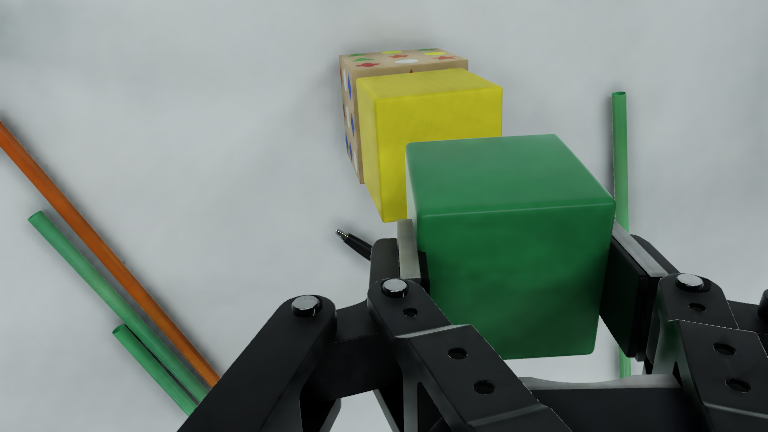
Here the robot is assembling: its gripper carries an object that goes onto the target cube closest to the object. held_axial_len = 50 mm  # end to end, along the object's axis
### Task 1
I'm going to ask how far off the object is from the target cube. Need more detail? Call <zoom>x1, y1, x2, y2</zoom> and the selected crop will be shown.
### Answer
<zoom>300, 10, 650, 360</zoom>
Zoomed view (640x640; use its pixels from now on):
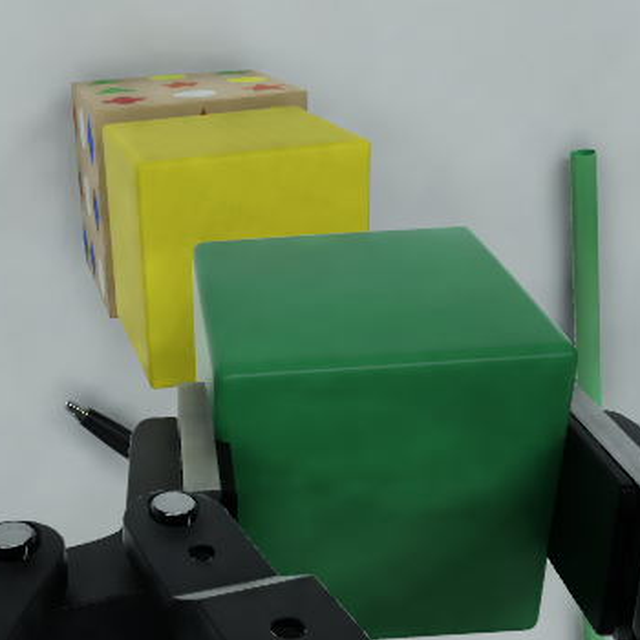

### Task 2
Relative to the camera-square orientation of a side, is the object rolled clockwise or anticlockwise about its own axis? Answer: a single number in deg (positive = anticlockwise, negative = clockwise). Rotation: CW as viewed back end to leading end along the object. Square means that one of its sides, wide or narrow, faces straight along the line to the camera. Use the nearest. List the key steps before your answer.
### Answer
Across its leading end, its midline runs from (195, 363) to (458, 347)
Square to the camera, that would run from (205, 404) to (454, 305)
So it's rolled about 21° clockwise
Answer: -21

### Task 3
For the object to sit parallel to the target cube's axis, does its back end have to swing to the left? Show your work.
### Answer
Leading end at (327, 355)
50 mm back along its center line: (390, 511)
If it were straight, that would be at (444, 482)
The difference has a component of 48.7 px to the left
At about 6.66 px/mm, that's 48.7 / 6.66 = 7.3 mm
Its back end leans asin(7.3 / 50) = 8° that way, so its leading end points to the right
Answer: No

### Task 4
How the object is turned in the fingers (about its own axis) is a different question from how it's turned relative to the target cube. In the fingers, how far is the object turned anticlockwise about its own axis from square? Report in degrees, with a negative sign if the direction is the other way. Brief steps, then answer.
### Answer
Across its leading end, its midline runs from (195, 363) to (458, 347)
Square in the fingers, that would run from (195, 360) to (458, 351)
So it's rolled about 2° anticlockwise
Answer: 2

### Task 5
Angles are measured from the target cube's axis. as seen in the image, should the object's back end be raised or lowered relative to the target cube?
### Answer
it should be raised.

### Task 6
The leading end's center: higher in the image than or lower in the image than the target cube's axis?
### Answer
Lower
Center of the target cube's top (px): (258, 269)
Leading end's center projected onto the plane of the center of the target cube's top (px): (276, 300)
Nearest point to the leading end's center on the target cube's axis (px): (308, 321)
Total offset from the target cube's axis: 8.1 mm
